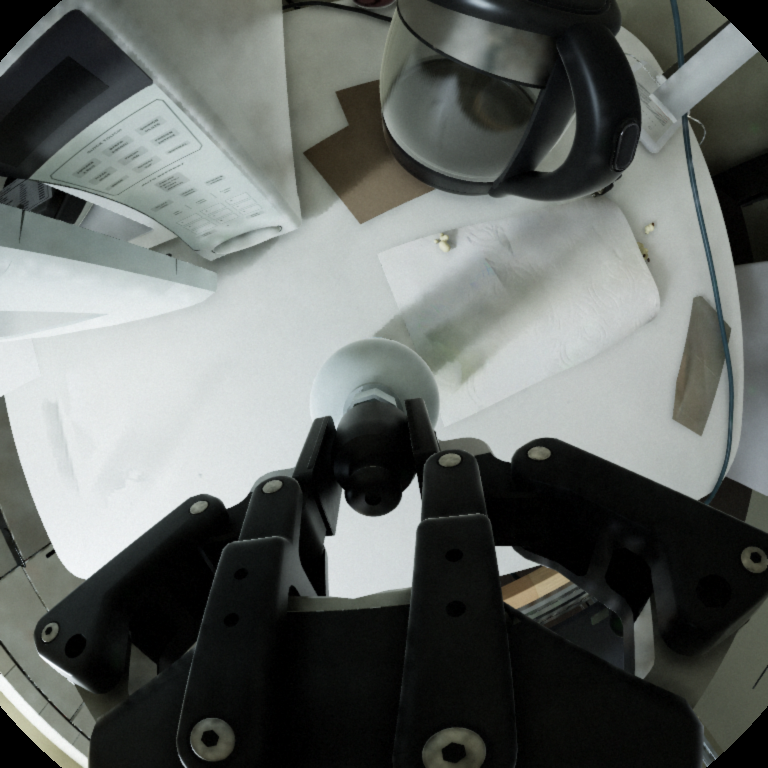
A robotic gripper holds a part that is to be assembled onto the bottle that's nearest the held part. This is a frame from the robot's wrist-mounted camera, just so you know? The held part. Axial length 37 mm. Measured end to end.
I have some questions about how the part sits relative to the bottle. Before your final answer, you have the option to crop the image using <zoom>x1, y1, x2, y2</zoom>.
<zoom>270, 350, 460, 540</zoom>
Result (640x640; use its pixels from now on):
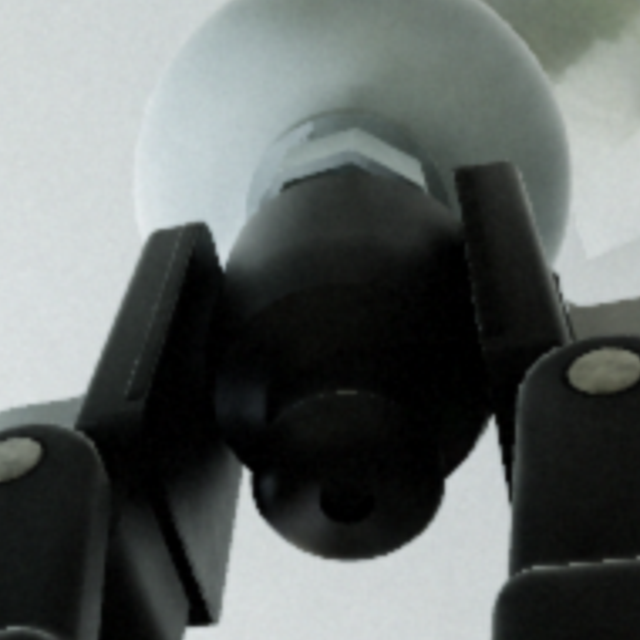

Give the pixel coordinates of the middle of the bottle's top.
(342, 249)

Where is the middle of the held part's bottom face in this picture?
(354, 288)

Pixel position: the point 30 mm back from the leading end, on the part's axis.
(348, 453)

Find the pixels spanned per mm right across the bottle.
9.1

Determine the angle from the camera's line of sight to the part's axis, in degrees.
28 degrees

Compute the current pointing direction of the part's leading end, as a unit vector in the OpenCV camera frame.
[-0.01, -0.32, 0.95]

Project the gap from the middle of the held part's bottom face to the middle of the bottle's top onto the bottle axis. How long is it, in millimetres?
Unclear when looking along the axis: probably 4 to 17 mm. A side view would help.

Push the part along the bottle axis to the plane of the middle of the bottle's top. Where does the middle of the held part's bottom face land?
(355, 274)

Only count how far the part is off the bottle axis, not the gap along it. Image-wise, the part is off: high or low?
Low

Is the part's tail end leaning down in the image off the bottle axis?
yes

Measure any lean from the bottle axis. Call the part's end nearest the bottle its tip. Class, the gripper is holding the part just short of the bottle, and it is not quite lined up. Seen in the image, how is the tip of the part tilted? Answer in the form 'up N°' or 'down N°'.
up 11°
